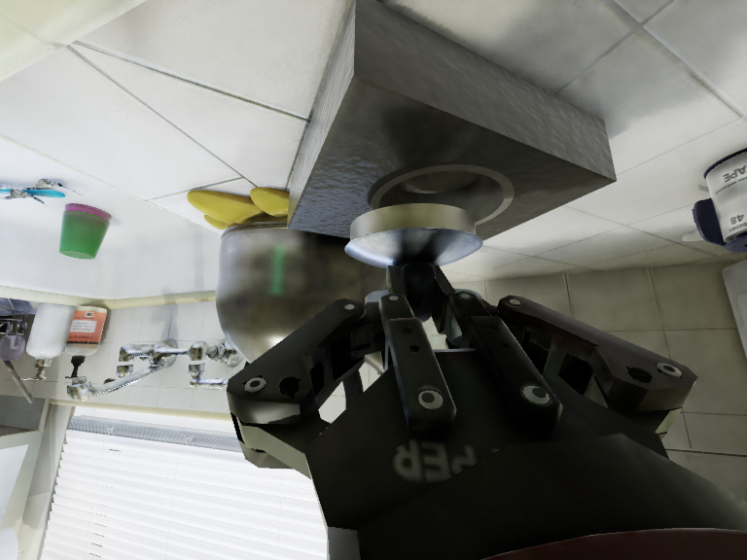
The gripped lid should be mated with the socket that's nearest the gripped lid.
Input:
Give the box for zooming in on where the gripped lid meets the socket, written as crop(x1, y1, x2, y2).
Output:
crop(180, 0, 580, 400)
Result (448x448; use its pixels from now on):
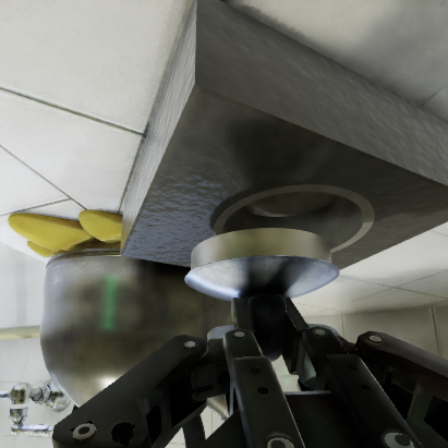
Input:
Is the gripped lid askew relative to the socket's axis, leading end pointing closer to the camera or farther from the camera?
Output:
closer
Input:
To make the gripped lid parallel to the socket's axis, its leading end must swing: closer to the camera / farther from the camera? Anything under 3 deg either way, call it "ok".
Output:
farther
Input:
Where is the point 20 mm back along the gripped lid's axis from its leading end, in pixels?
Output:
(260, 294)
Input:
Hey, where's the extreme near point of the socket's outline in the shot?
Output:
(292, 192)
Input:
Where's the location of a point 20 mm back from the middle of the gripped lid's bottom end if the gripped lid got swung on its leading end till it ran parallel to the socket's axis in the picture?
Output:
(260, 293)
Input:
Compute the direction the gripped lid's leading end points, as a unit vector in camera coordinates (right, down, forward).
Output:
[-0.01, -0.99, 0.16]
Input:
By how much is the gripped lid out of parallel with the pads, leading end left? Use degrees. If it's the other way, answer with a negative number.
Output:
-1
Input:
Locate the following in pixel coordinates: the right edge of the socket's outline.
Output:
(362, 225)
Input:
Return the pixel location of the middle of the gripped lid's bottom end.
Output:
(259, 255)
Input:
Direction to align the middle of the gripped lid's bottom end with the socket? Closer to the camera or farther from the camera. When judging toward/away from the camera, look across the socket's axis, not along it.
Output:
farther
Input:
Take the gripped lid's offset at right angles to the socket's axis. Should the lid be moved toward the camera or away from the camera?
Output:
away from the camera
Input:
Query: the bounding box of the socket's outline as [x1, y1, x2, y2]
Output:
[222, 191, 363, 258]
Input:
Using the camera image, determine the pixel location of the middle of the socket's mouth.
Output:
(290, 231)
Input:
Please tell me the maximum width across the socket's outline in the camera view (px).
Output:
142
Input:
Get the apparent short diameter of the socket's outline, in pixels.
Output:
65
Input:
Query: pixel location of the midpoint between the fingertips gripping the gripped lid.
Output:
(259, 315)
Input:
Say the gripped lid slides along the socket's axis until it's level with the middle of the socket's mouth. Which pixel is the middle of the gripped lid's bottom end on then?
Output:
(258, 217)
